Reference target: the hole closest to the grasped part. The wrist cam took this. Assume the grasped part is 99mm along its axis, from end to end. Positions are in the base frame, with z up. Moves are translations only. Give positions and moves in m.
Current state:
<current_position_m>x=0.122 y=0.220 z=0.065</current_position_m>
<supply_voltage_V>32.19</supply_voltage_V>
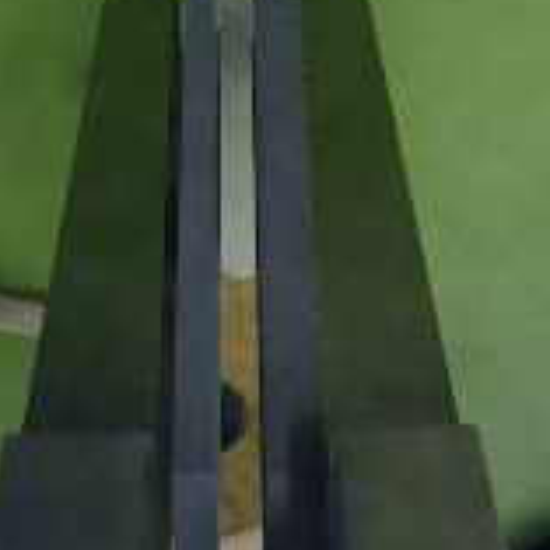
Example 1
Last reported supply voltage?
32.19 V
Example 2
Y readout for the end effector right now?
0.220 m
